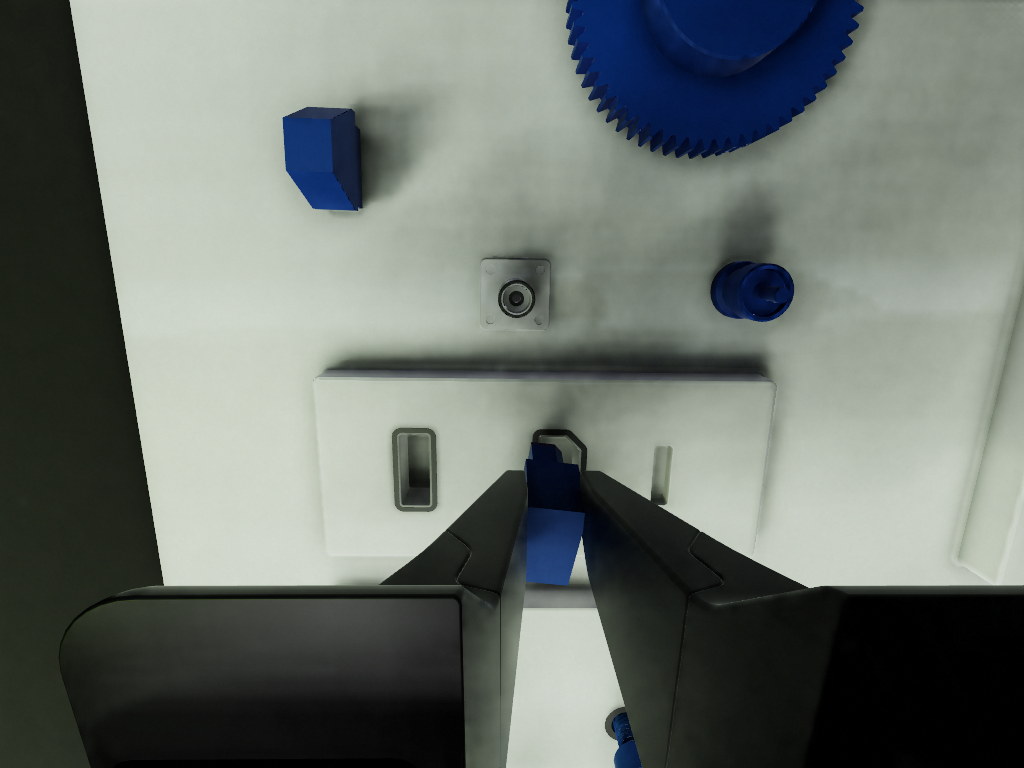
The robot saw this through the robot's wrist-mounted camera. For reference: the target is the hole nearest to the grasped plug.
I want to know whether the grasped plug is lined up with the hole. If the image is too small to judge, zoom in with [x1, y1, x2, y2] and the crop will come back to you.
[420, 340, 640, 560]
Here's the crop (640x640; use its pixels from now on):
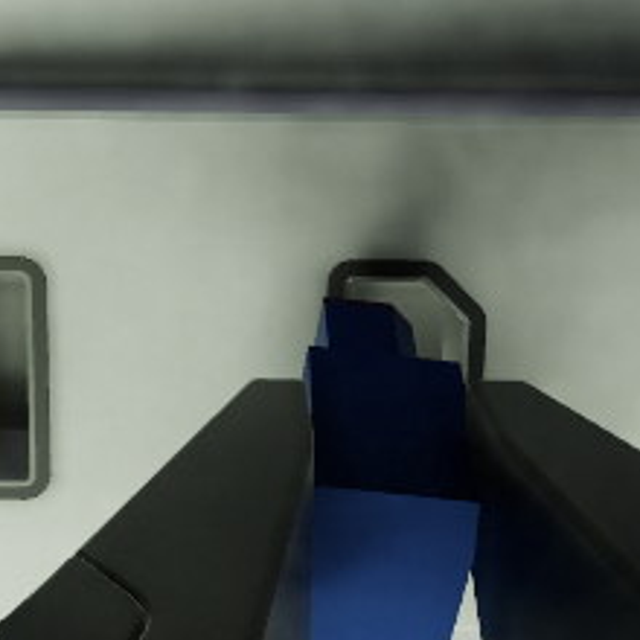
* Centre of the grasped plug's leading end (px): (353, 379)
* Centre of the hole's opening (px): (401, 379)
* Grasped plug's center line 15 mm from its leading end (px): (365, 498)
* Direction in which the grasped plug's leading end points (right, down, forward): [-0.01, -0.47, 0.88]
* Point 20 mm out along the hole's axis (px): (429, 483)
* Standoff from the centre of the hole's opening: 2.6 mm
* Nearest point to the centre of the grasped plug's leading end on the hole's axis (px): (404, 390)
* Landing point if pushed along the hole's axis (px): (351, 367)
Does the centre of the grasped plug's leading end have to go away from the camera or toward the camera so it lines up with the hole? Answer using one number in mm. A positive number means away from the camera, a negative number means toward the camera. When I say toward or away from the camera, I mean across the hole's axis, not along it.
2.1
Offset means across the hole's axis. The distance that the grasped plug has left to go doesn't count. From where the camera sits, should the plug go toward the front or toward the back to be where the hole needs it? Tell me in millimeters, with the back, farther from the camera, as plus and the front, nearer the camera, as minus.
+2.1 mm
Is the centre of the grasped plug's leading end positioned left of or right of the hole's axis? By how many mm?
Left, 4.1 mm
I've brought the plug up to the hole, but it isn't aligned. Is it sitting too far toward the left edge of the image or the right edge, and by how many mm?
The left edge, 4.1 mm
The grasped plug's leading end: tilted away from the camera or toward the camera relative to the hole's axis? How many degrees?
Toward, 14°
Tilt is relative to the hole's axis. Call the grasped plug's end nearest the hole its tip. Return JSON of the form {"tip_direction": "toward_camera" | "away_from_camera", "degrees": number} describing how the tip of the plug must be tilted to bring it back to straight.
{"tip_direction": "away_from_camera", "degrees": 14}
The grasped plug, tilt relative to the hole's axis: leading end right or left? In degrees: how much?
Right, 4°
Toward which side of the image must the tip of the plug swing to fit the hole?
Left
